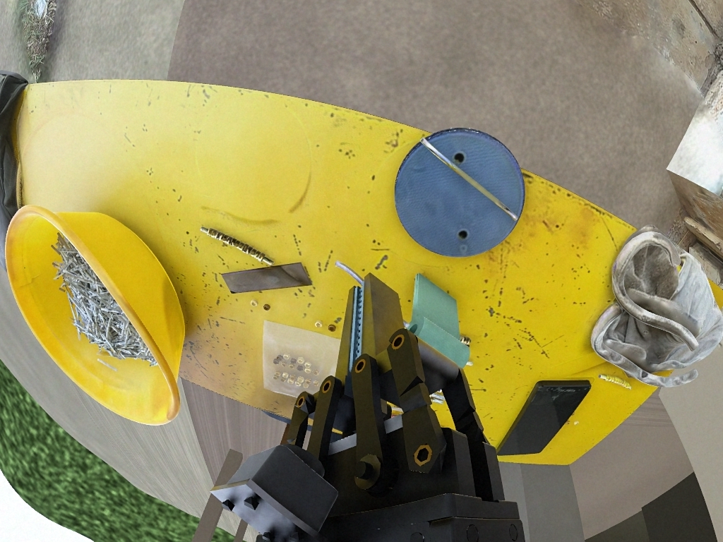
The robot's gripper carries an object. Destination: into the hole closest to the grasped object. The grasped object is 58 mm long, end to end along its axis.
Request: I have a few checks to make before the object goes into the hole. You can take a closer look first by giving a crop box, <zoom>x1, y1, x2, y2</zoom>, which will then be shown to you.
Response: <zoom>360, 270, 460, 370</zoom>
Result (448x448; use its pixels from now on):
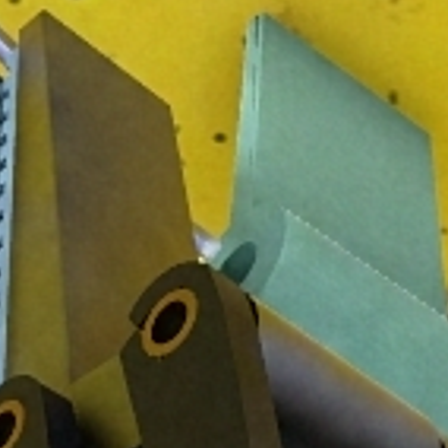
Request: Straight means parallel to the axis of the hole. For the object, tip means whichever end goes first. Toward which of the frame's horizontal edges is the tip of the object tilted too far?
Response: Toward the bottom edge
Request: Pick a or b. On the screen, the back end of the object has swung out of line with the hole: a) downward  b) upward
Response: b
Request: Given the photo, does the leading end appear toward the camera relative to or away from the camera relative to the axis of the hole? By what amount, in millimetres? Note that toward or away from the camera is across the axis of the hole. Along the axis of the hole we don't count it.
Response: away, 1.5 mm
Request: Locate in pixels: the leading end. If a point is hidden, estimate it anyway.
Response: (216, 254)
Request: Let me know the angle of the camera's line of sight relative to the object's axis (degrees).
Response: 72°
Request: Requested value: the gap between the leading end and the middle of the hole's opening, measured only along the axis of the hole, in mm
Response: 2.8 mm
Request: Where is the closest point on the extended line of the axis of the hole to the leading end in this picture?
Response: (218, 259)
